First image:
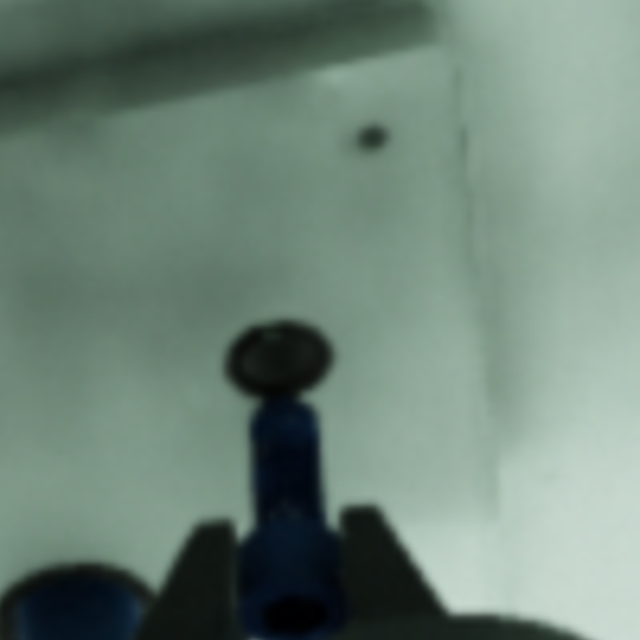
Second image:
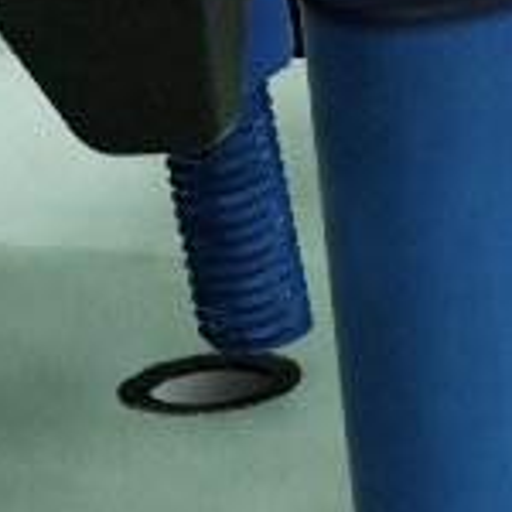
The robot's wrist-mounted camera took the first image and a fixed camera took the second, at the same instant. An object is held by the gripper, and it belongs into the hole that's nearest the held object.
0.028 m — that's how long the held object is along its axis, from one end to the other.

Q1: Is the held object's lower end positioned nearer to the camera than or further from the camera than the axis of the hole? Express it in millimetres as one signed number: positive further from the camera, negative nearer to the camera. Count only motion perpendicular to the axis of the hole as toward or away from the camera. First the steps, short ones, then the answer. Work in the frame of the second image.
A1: The second image: leading end at (256, 329), hole at (210, 382)
The first image: leading end at (283, 418), hole at (279, 361)
Let g be the gap along the axis, d the offset away from the second image's camera, and s the offset to the right in the second image
s ≈ 3.6 mm
In the second image it looks 3.2 mm out along the axis: 0.94 g + 0.33 d = 3.2
In the first image it looks -1.1 mm across the axis (right is positive): 0.88 d + 0.47 s = -1.1
Solving: g = 4.5 mm, d = -3.2 mm
Final answer: -3.2
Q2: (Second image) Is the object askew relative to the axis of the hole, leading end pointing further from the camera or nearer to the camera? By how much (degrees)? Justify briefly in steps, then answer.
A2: If it were straight, the object would be seen about 71° from end-on
It's seen about 65° from end-on
Its rear end leans 71 - 65 = 6° nearer to the camera, so its leading end points further from the camera
Final answer: 6° further
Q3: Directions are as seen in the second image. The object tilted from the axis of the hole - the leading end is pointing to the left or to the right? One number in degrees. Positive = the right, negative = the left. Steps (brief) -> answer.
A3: Leading end at (256, 329)
10 mm back along its center line: (231, 198)
If it were straight, that would be at (241, 190)
The difference has a component of 11.0 px to the left
At about 14.74 px/mm, that's 11.0 / 14.74 = 0.7 mm
Its rear end leans asin(0.7 / 10) = 4° that way, so its leading end points to the right
Final answer: 4
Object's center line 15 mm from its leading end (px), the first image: (289, 518)
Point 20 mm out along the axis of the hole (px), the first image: (311, 489)
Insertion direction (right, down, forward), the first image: [-0.13, -0.57, 0.81]
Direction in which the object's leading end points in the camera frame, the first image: [0.00, -0.58, 0.81]
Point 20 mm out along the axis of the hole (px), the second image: (179, 106)
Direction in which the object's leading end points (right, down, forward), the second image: [0.18, 0.89, 0.41]
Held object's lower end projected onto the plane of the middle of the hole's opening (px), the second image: (263, 391)
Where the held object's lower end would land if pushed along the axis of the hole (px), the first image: (277, 391)
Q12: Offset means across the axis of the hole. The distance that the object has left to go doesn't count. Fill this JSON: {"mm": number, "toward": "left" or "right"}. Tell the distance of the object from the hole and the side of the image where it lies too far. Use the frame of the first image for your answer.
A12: {"mm": 1.1, "toward": "left"}
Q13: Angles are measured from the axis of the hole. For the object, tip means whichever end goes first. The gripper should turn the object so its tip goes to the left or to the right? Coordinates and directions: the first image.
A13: So the tip goes to the left.
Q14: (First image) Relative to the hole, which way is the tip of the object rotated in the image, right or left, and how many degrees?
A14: Right, 7 degrees
